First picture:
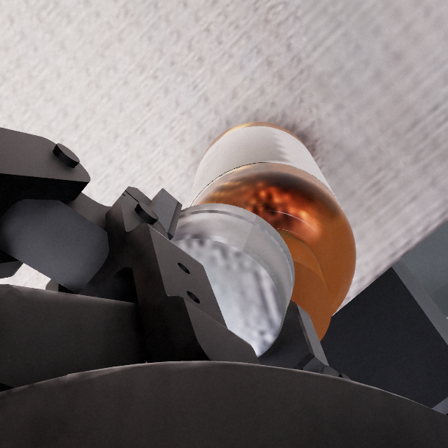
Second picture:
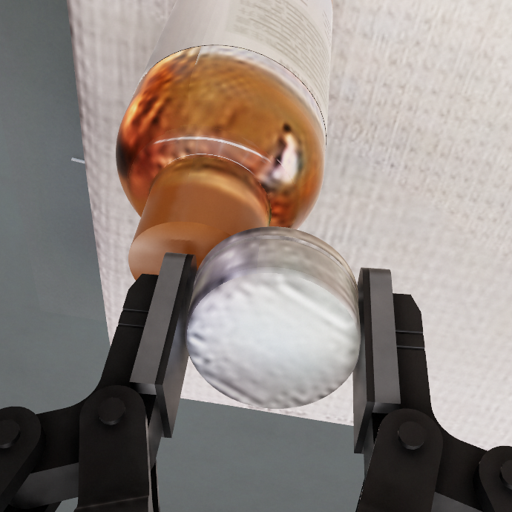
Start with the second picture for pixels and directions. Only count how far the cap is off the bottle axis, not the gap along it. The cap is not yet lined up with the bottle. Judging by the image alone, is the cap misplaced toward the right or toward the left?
Toward the right
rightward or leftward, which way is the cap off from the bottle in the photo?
rightward
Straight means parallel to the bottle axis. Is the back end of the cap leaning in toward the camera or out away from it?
toward
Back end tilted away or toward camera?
toward
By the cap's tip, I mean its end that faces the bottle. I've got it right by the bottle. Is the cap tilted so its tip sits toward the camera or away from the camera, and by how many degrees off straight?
Tip away from the camera, 14°
